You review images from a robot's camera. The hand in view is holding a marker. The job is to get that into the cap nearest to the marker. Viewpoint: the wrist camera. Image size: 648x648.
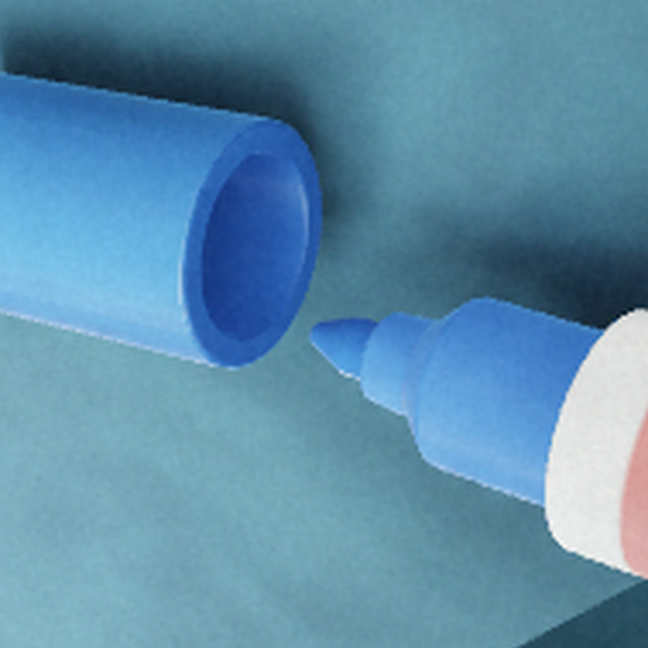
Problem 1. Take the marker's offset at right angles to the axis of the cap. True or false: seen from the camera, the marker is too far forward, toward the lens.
False
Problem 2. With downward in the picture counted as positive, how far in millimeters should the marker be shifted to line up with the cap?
-5.5 mm
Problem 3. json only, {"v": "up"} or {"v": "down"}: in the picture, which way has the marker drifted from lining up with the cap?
{"v": "down"}
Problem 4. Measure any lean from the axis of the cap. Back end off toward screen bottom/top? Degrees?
Toward screen bottom, 5°
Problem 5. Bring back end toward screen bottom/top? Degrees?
Toward screen top, 5°
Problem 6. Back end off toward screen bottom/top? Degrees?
Toward screen bottom, 5°
